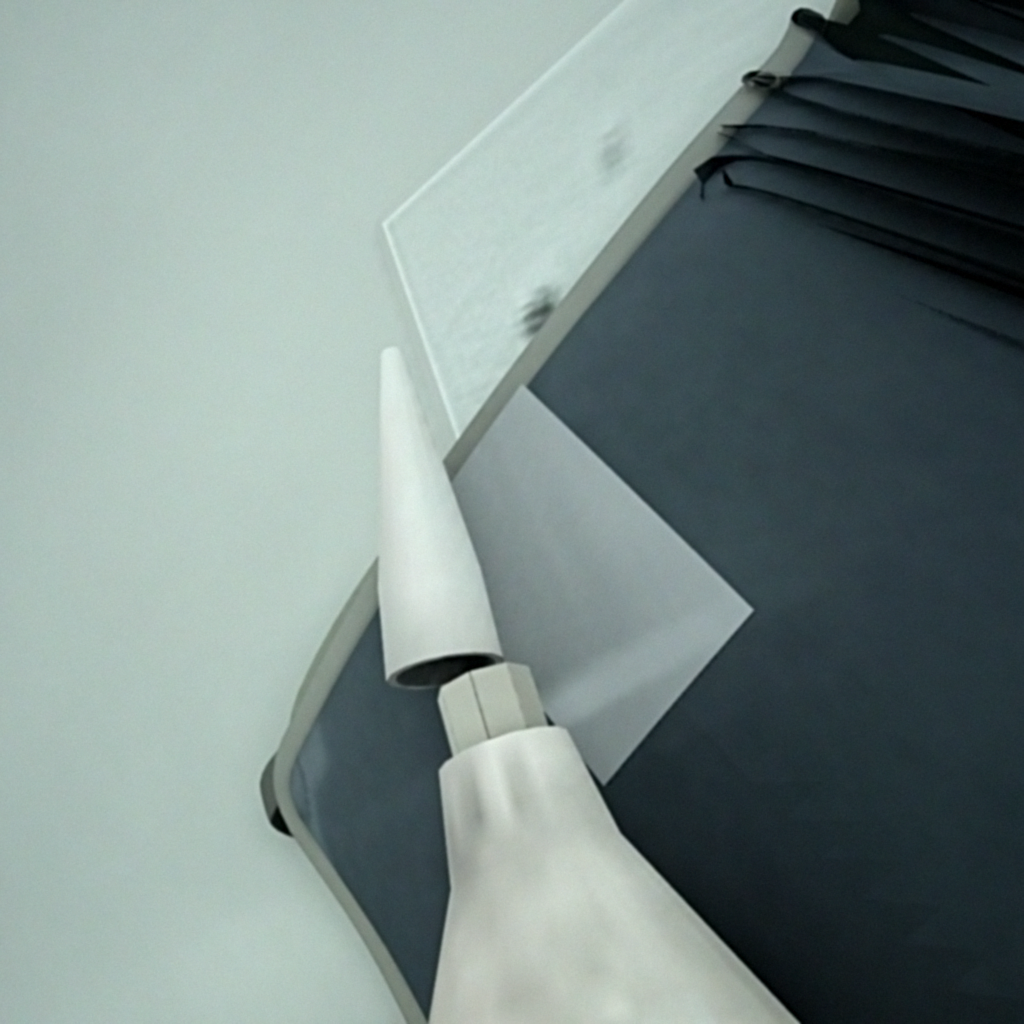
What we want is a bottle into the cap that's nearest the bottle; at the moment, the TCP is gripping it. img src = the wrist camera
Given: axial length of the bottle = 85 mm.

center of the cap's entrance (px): (445, 671)
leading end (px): (483, 683)
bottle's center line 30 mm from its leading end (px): (561, 944)
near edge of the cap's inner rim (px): (442, 658)
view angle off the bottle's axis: 72°
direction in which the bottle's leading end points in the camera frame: [-0.29, -0.84, 0.47]
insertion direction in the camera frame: [-0.19, -0.90, 0.40]
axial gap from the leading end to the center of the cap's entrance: 4.5 mm
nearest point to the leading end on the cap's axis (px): (451, 704)
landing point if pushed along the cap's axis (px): (476, 648)
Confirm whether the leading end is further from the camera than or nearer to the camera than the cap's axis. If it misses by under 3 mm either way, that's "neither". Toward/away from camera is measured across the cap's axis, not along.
nearer
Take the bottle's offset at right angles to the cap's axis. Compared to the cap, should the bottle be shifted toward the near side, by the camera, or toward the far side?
Toward the far side, 8.4 mm.
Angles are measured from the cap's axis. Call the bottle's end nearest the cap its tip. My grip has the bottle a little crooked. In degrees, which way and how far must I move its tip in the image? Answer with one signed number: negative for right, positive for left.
-6°
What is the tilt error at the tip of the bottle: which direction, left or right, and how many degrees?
Left, 6°
